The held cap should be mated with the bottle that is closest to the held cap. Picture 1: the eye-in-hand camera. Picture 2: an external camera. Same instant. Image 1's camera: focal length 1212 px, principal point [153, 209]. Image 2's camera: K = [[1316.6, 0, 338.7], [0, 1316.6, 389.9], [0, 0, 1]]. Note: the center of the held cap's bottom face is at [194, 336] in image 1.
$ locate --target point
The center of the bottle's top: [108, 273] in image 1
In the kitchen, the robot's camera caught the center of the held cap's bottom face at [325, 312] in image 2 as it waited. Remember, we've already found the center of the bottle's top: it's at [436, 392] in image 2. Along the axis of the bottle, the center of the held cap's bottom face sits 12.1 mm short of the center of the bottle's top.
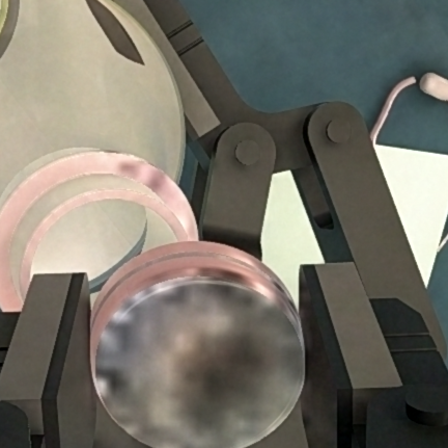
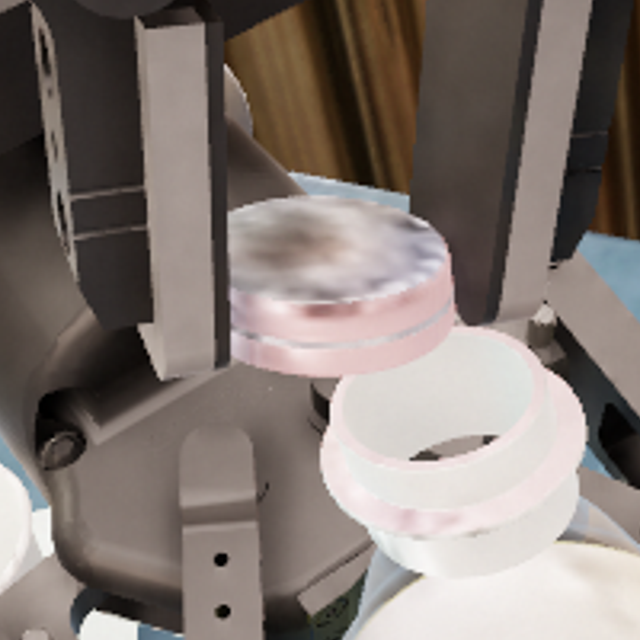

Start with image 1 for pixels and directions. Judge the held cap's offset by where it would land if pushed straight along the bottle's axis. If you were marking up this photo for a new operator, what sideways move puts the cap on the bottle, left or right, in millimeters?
Left, 9 mm
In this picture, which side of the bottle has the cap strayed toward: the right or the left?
It has strayed toward the right.
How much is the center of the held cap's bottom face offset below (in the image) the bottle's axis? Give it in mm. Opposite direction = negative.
+5
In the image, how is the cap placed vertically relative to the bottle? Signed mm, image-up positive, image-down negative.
-5 mm
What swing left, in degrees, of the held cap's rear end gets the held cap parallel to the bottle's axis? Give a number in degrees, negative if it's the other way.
-15
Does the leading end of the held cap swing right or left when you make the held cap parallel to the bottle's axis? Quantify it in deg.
15° left
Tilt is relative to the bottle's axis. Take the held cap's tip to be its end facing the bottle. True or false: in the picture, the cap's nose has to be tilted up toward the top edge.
False
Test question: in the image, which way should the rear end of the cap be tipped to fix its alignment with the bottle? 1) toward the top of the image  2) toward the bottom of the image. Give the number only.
1
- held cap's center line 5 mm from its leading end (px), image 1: [194, 355]
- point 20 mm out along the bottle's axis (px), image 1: [142, 332]
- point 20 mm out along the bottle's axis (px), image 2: [404, 249]
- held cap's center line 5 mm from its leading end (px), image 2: [325, 271]
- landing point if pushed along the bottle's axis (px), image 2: [348, 393]
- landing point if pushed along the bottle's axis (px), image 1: [171, 301]
